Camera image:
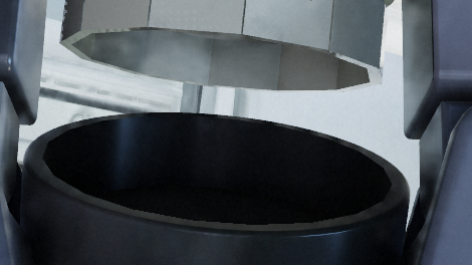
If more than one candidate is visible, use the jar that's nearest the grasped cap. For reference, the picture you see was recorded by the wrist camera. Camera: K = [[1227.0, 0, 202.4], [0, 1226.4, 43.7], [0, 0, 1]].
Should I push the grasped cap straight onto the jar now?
No. Tilt the grasped cap's rear end 22° toward the viewer, pivoting on its leading end. Move the grasped cap 1 mm to the left and 2 mm away from the viewer. Then push it straight on.
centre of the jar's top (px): (221, 63)
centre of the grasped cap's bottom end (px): (217, 162)
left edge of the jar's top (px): (61, 45)
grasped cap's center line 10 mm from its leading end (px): (209, 244)
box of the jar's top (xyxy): [62, 27, 381, 93]
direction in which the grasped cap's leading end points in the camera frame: [0.08, -0.98, -0.20]
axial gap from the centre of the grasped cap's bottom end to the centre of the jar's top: 12 mm
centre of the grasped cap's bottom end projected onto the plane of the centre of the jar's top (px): (228, 61)
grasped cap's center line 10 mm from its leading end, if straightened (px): (207, 249)
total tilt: 22°
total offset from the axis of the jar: 2 mm
